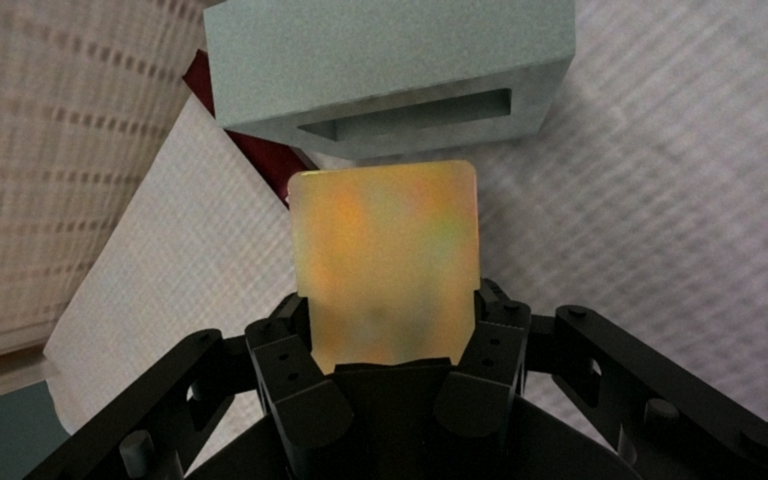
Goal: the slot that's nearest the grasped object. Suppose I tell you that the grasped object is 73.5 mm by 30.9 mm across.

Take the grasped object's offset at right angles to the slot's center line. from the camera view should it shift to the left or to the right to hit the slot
to the right
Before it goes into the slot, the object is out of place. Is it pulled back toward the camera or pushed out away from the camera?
Pushed out
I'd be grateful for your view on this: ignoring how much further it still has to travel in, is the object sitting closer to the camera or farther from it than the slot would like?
farther
